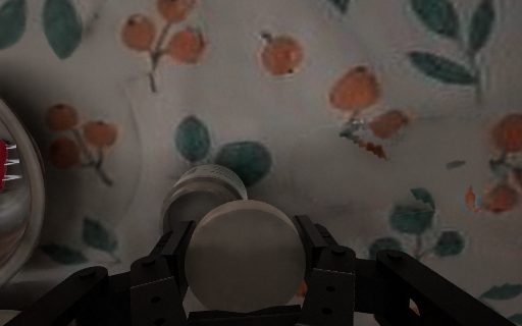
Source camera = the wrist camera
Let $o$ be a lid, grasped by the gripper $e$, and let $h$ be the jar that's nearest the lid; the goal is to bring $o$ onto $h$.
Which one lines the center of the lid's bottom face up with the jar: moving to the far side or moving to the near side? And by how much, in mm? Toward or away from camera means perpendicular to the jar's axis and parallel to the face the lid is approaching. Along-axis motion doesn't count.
1 mm to the near side

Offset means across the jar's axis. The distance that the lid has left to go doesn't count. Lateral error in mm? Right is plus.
23 mm

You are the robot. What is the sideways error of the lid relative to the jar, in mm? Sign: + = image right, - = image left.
+23 mm
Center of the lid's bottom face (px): [245, 252]
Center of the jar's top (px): [201, 227]
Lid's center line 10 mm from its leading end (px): [245, 264]
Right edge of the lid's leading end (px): [300, 260]
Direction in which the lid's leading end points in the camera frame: [-0.05, -0.20, 0.98]
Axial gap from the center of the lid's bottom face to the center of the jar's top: 19 mm
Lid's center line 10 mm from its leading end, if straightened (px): [245, 264]
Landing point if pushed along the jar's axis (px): [245, 234]
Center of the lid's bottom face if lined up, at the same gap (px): [195, 244]
